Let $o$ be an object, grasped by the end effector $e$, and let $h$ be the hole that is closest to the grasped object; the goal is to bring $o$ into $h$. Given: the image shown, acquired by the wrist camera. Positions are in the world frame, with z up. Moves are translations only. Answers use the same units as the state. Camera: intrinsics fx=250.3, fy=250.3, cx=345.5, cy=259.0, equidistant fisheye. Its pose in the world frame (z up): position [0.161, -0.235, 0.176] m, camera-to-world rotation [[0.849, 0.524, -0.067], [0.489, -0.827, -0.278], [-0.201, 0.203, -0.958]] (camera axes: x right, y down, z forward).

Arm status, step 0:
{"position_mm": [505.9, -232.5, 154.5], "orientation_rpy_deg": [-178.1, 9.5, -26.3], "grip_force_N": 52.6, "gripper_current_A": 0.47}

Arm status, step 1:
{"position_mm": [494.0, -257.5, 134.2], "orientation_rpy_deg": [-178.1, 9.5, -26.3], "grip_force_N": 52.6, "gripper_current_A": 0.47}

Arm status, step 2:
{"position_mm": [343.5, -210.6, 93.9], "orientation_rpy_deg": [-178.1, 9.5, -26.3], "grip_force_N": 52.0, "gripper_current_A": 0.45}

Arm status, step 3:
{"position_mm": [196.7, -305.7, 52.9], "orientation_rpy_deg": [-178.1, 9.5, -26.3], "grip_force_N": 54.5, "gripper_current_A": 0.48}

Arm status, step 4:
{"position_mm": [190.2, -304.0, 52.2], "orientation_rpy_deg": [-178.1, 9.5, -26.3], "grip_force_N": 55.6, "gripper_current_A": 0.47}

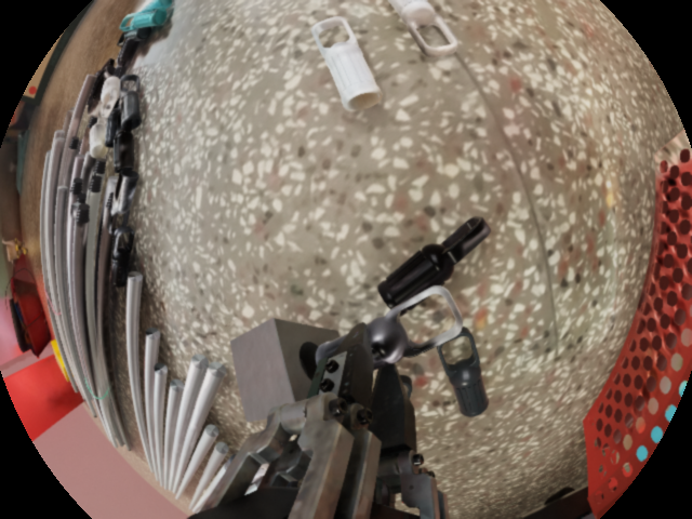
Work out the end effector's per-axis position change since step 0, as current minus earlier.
[-315.7, -71.5, -102.3]
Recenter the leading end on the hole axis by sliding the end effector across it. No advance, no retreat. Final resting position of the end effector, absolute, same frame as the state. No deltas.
[185.6, -301.6, 51.9]
